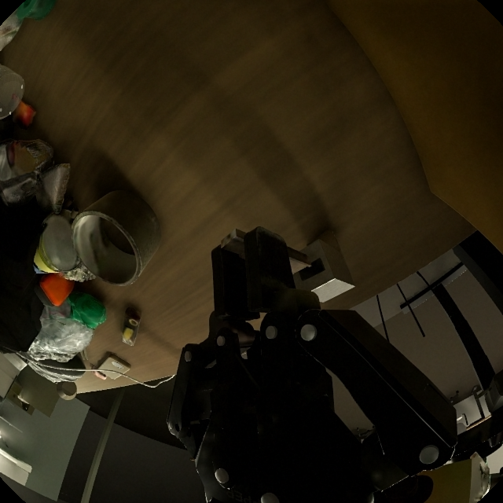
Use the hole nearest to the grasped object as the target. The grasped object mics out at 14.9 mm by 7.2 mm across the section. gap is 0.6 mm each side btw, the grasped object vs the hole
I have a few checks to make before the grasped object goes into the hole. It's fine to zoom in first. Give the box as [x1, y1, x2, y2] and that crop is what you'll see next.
[210, 190, 340, 320]
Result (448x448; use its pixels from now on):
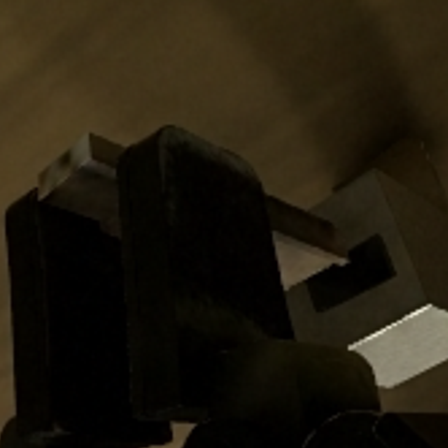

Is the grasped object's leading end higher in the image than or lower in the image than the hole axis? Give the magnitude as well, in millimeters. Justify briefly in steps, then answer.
Leading end at (312, 261), hole at (348, 275)
Gap along the axis ≈ 13.4 mm
Pushed straight in, it lands at (348, 275)
Its miss has a component of 0.7 px up in the image
Scale that way ≈ 5.35 px/mm
Offset = 0.7 / 5.35 = 0.1 mm
=> 0.1 mm higher

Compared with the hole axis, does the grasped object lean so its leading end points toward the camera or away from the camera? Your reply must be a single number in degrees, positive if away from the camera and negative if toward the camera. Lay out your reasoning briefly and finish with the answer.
Leading end at (312, 261)
50 mm back along its center line: (83, 174)
If it were straight, that would be at (108, 184)
The difference has a component of 28.3 px away from the camera
At about 4.85 px/mm, that's 28.3 / 4.85 = 5.8 mm
Its back end leans asin(5.8 / 50) = 7° that way, so its leading end points toward the camera
=> -7

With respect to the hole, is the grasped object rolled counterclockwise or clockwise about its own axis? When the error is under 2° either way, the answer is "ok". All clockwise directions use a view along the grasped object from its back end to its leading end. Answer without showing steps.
clockwise

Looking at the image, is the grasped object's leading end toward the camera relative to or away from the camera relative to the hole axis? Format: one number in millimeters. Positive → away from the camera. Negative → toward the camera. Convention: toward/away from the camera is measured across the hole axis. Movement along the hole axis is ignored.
+0.1

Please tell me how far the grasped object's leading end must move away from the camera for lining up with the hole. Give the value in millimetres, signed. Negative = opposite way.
-0.1

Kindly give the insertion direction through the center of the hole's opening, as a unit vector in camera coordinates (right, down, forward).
[0.68, 0.24, 0.69]

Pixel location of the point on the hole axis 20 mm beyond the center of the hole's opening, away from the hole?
(292, 254)

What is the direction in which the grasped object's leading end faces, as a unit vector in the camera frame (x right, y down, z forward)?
[0.75, 0.27, 0.60]
